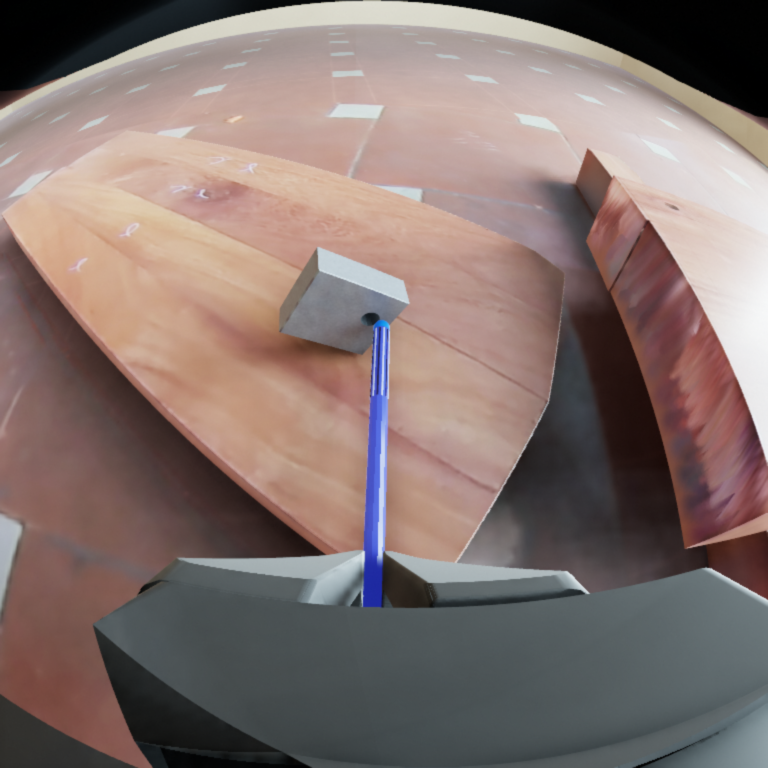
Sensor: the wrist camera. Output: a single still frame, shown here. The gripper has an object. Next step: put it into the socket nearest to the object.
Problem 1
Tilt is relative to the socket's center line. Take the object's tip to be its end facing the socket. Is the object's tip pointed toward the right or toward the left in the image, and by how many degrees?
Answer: Toward the right, 9.7°
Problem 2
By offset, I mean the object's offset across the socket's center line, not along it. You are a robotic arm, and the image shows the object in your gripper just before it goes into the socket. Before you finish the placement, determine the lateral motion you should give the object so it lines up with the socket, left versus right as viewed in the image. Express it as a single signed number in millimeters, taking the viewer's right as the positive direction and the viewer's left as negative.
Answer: -4.3 mm
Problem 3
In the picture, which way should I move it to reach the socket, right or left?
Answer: left
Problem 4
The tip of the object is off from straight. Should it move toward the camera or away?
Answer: toward
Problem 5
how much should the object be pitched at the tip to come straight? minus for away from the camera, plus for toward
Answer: +2.5°
